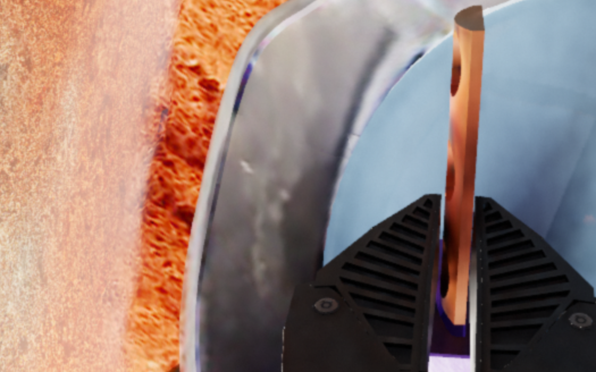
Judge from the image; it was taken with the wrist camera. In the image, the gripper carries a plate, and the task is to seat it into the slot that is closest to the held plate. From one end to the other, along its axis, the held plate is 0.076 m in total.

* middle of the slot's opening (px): (451, 291)
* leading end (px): (452, 290)
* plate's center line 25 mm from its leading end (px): (456, 208)
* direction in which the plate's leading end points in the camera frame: [-0.03, 0.93, 0.36]
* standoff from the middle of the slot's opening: 2.2 mm
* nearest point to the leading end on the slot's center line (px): (451, 285)
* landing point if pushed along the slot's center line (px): (452, 296)

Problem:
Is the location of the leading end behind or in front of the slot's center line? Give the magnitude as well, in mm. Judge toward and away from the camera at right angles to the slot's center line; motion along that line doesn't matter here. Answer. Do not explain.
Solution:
2.5 mm in front

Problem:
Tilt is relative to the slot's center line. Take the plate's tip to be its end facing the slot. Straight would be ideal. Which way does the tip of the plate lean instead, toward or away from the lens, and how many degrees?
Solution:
Toward the lens, 10°

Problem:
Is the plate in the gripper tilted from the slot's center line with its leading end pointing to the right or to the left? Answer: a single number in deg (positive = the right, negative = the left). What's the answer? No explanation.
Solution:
1
